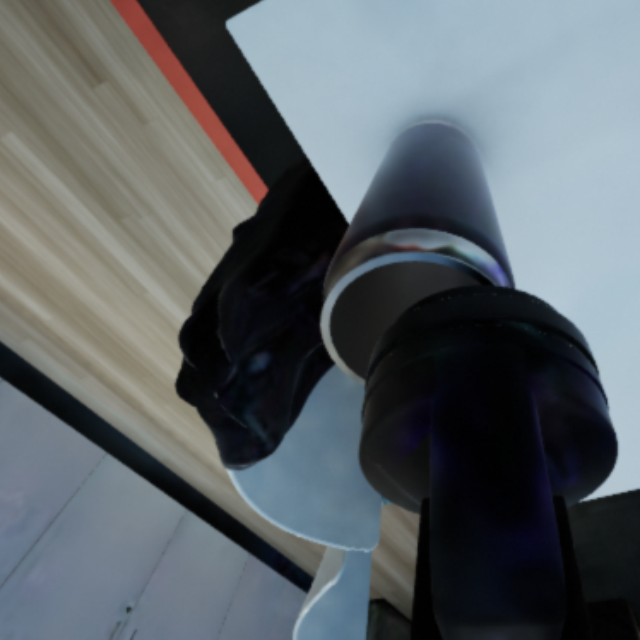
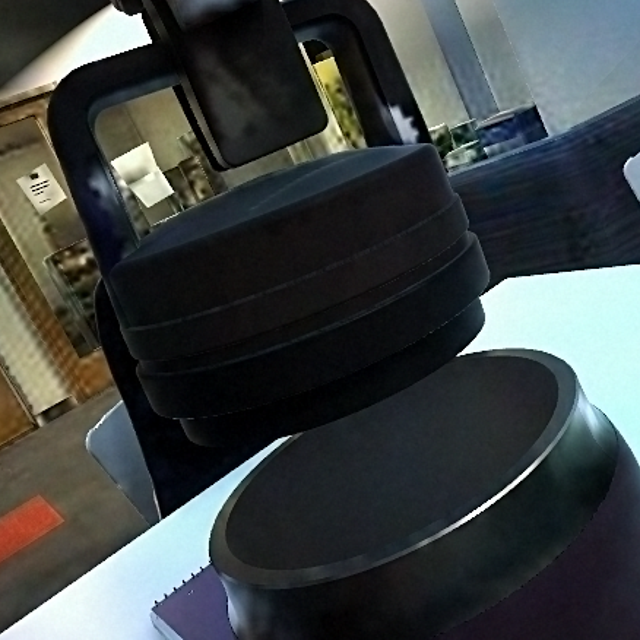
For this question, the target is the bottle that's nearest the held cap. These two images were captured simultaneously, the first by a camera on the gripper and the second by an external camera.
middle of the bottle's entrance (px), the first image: (417, 334)
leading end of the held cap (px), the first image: (478, 357)
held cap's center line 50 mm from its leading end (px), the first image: (491, 518)
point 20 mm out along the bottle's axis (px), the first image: (413, 375)
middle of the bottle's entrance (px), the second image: (389, 446)
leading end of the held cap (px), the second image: (336, 364)
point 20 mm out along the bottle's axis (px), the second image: (345, 358)
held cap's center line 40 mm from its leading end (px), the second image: (267, 194)
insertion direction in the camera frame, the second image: [0.41, 0.88, 0.22]
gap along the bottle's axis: 13.3 mm
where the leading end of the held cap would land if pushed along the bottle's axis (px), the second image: (361, 415)
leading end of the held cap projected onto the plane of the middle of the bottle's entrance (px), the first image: (475, 332)
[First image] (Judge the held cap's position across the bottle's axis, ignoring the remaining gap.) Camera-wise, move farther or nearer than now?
Farther
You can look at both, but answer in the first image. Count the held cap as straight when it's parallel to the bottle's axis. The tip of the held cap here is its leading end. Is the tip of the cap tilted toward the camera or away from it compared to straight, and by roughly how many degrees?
Toward the camera, 4°
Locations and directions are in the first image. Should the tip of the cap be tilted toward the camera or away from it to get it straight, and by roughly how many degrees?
Away from the camera, 4°
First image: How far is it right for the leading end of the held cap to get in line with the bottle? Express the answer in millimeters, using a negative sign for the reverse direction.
-23.4
